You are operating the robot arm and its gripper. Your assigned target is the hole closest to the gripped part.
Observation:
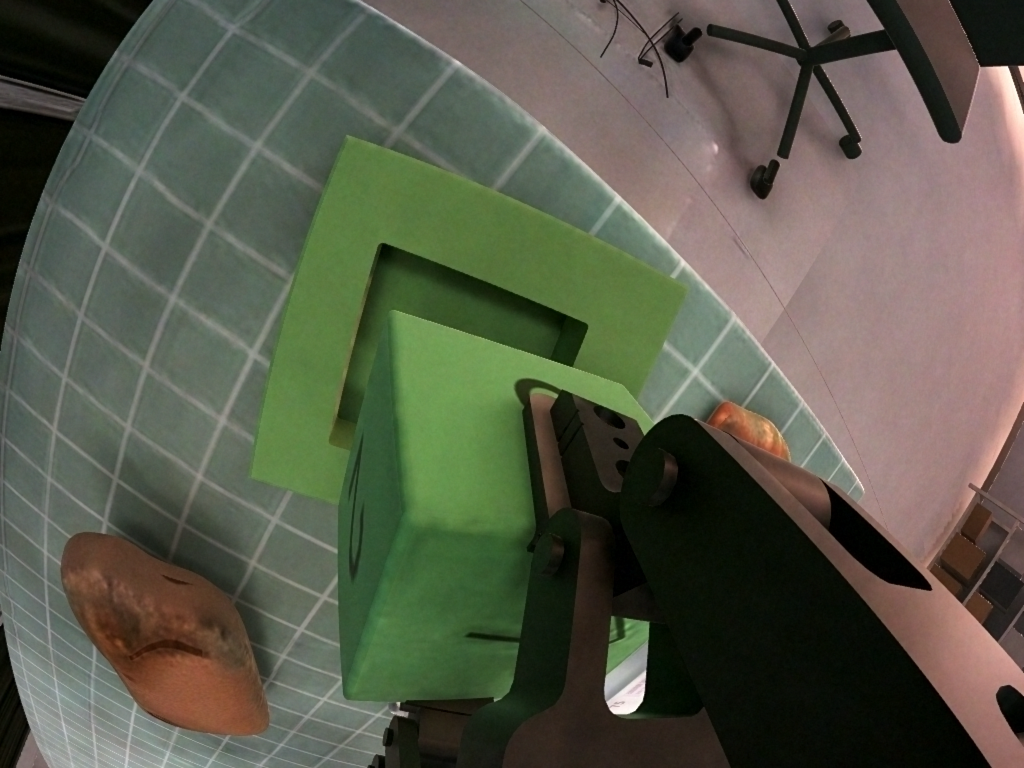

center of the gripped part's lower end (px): [475, 447]
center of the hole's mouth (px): [455, 383]
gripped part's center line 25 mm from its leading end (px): [495, 509]
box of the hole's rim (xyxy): [318, 242, 596, 495]
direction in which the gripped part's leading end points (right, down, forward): [-0.26, -0.53, 0.81]
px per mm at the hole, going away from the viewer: 2.7
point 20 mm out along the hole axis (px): [461, 406]
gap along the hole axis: 29.8 mm
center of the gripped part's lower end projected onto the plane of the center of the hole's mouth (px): [463, 407]
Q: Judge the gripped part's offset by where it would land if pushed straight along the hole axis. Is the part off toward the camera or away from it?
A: away
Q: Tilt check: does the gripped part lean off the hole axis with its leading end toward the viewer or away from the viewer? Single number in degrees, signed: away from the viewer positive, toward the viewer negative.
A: -13
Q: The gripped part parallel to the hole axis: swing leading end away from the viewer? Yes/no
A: yes
